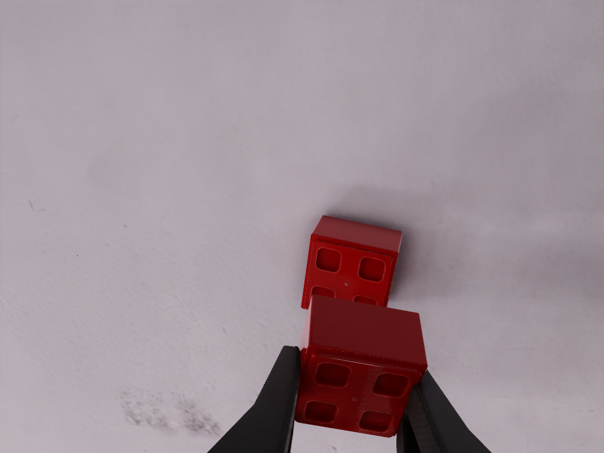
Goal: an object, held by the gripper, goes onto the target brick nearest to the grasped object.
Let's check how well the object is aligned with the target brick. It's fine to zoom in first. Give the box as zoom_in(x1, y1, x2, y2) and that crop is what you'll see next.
zoom_in(230, 170, 510, 450)
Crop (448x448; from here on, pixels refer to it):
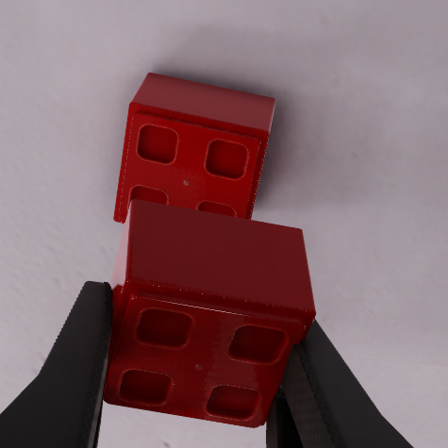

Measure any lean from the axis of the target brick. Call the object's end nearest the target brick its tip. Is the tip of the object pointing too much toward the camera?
Yes

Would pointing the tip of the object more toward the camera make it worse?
Yes

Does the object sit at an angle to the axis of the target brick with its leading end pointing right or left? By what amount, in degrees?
Left, 12°

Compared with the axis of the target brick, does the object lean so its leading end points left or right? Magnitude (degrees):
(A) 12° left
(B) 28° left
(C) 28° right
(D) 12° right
A

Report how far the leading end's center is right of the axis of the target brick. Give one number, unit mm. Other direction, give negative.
8

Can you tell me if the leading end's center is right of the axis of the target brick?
Yes

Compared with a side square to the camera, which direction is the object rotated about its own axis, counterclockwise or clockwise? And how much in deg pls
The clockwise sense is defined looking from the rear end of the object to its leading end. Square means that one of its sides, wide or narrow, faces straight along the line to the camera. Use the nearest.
Clockwise, 14°

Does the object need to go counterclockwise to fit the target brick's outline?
Yes

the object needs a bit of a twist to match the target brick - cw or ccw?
ccw
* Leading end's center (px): (197, 273)
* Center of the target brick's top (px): (186, 182)
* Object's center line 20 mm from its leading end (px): (199, 362)
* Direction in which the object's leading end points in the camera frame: [0.06, -0.56, 0.82]
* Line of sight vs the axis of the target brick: 29°
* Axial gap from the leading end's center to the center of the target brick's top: 33 mm
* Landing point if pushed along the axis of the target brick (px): (220, 190)
